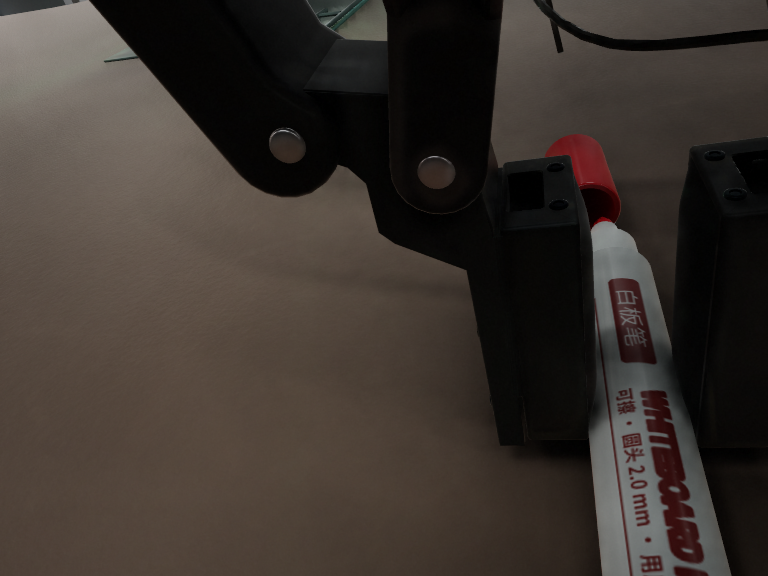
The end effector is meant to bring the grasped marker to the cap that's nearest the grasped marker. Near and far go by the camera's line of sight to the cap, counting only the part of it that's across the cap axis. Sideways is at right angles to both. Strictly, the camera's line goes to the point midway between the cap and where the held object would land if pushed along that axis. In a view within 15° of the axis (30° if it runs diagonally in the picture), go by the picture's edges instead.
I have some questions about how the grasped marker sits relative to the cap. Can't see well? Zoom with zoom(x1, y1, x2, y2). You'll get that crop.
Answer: zoom(520, 170, 660, 310)
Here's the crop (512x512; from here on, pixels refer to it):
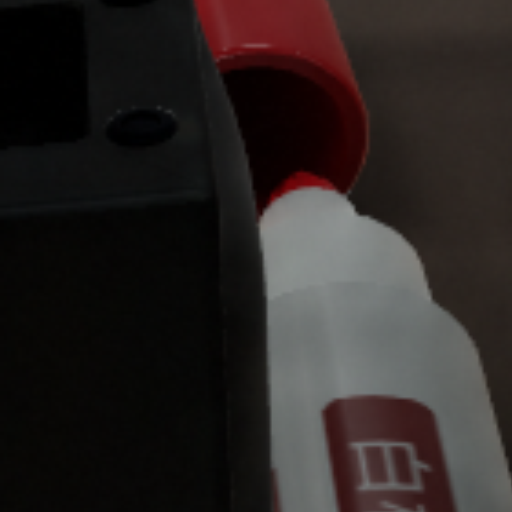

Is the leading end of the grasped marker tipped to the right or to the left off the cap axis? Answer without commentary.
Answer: right

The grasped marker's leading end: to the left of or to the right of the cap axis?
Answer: right

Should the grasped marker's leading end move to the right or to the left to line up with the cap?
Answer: left

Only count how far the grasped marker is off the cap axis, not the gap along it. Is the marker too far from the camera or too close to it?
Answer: Too far from the camera, by 2.4 mm.

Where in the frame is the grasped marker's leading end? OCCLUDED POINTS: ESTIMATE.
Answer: (299, 180)

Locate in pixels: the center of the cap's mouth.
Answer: (245, 153)

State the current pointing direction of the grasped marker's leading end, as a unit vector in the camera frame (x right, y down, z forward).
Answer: [0.18, -0.61, 0.77]

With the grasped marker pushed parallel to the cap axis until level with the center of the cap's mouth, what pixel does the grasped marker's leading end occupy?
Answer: (295, 168)
